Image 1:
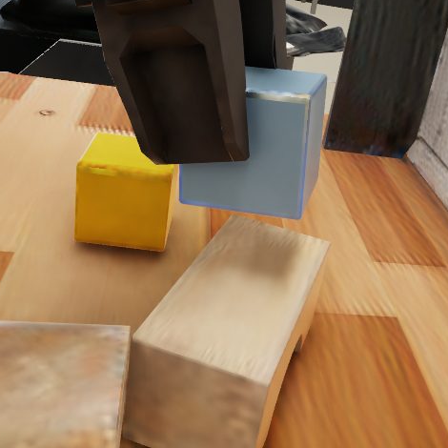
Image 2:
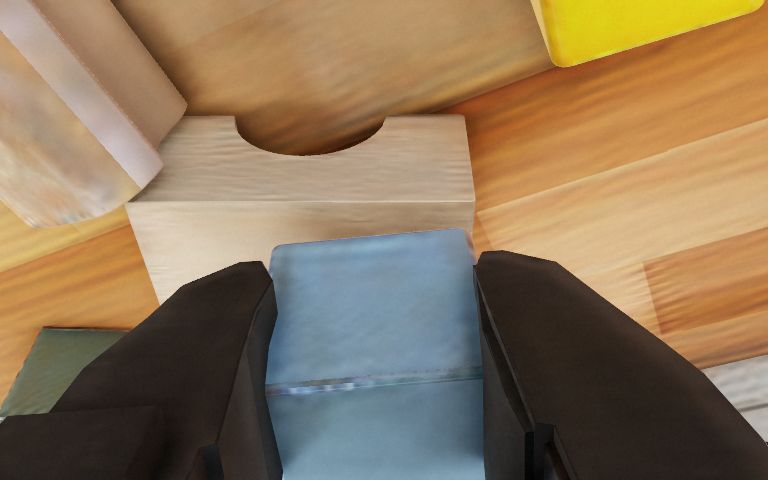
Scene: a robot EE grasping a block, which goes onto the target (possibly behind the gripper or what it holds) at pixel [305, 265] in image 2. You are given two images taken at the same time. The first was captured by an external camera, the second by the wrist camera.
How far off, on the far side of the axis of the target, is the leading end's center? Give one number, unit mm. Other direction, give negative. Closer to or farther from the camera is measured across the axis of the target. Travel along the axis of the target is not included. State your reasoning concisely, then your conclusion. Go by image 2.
Image 2: leading end at [379, 308], target at [305, 265]
Image 1: leading end at [253, 192], target at [247, 280]
Let g be the gap along the axis, d the offset away from image 2's camera, and s the offset to the right in image 2
s ≈ 13.4 mm
In image 2 it looks 5.2 mm out along the axis: 0.7 g + 0.71 d - 0.05 s = 5.2
In image 1 it looks 22.1 mm out along the axis: 0.82 g - 0.2 d + 0.53 s = 22.1
Solving: g = 16.4 mm, d = -7.9 mm
Answer: -7.9

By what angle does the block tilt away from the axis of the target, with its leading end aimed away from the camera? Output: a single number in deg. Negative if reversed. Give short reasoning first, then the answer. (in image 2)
Leading end at [379, 308]
20 mm back along its center line: [383, 404]
If it were straight, that would be at [376, 415]
The difference has a component of 10.9 px towards the camera
At about 4.21 px/mm, that's 10.9 / 4.21 = 2.6 mm
Its rear end leans asin(2.6 / 20) = 7° that way, so its leading end points away from the camera
Answer: 7

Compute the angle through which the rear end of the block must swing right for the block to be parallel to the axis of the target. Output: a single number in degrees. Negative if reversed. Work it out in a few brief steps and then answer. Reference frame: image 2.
Leading end at [379, 308]
20 mm back along its center line: [383, 404]
If it were straight, that would be at [376, 415]
The difference has a component of 5.0 px right
At about 7.26 px/mm, that's 5.0 / 7.26 = 0.7 mm
Its rear end leans asin(0.7 / 20) = 2° that way, so its leading end points left
Answer: -2

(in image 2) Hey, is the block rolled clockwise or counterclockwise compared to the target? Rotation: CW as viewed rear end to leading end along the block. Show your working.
Across its leading end, its midline runs from [288, 316] to [471, 300]
Matched to the target, that would run from [287, 311] to [471, 305]
So it's rolled about 4° counterclockwise
Answer: counterclockwise
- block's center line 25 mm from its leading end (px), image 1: [258, 95]
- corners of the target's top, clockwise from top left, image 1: [233, 211], [332, 240], [270, 385], [129, 337]
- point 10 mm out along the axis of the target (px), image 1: [254, 245]
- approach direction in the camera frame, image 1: [-0.18, 0.90, 0.41]
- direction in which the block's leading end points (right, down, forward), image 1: [-0.07, 0.94, 0.34]
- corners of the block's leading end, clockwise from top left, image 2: [271, 242], [469, 223], [473, 365], [303, 380]
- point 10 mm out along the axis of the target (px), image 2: [299, 304]
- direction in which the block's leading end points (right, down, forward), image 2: [-0.03, -0.57, 0.82]
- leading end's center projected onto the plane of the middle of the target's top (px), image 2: [381, 240]
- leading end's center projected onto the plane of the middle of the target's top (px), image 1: [243, 246]
